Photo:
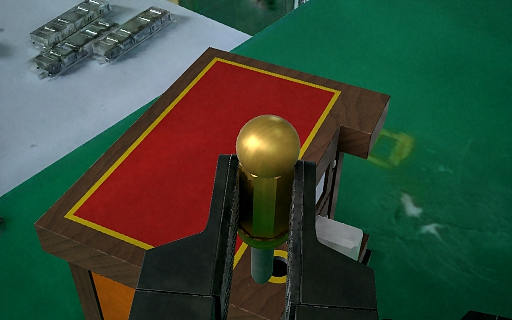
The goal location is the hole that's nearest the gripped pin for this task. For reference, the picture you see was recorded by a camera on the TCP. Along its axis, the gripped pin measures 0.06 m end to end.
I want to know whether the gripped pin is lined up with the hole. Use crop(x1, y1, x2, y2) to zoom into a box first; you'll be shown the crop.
crop(200, 160, 360, 320)
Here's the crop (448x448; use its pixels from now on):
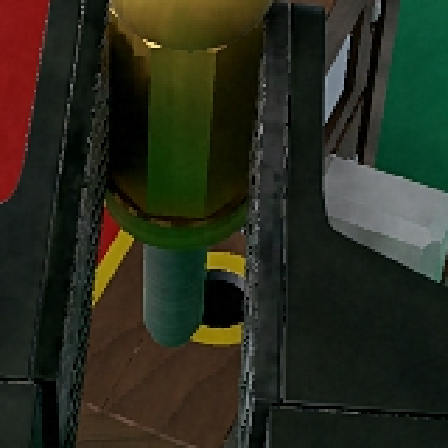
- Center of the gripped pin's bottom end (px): [171, 330]
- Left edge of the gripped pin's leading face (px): [147, 329]
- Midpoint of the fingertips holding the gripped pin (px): [188, 55]
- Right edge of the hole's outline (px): [250, 299]
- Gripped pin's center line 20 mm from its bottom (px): [177, 214]
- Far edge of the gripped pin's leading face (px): [173, 309]
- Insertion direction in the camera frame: [-0.02, 0.74, 0.67]
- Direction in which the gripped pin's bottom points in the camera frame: [-0.02, 0.68, 0.73]
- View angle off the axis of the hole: 38°
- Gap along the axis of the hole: 12.6 mm
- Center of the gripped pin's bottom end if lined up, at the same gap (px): [223, 224]
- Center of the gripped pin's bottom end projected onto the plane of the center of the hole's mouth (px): [168, 403]

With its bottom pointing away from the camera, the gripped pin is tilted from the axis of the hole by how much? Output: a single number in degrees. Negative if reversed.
5

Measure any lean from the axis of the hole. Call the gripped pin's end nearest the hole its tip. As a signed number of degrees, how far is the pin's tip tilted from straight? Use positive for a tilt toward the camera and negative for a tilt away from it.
-5°

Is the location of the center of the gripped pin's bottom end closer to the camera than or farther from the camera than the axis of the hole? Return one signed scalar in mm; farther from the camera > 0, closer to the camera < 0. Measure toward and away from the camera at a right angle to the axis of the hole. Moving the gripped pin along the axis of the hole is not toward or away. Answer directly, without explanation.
-14.3

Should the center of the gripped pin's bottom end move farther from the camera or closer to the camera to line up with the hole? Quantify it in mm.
14.3 mm farther
